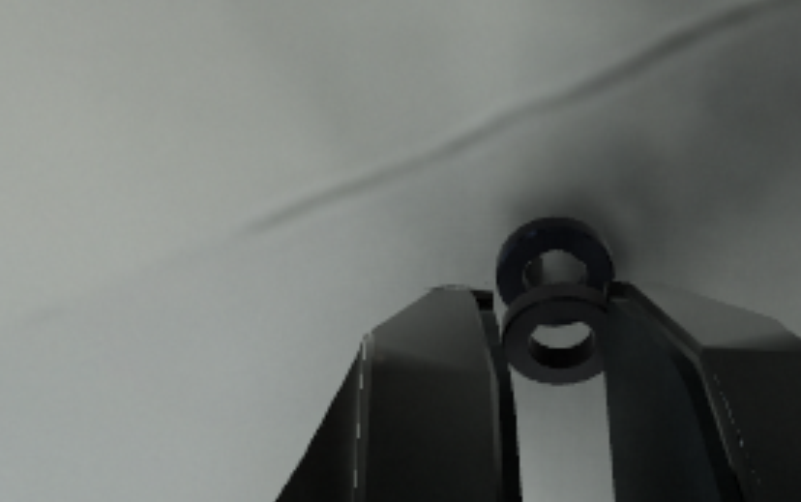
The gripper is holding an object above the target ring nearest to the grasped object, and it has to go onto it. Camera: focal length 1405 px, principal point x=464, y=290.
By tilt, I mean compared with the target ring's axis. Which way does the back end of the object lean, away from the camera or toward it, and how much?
Away from the camera, 9 degrees.
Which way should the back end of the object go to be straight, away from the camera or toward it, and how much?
Toward the camera, 9 degrees.
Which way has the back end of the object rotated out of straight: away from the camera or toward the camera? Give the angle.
Away from the camera, 9°
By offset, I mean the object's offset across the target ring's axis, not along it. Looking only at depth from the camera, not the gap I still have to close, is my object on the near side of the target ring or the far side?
It's on the far side.
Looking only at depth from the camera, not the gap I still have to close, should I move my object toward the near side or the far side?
Toward the near side.
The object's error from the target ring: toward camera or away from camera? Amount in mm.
Away from camera, 2 mm.
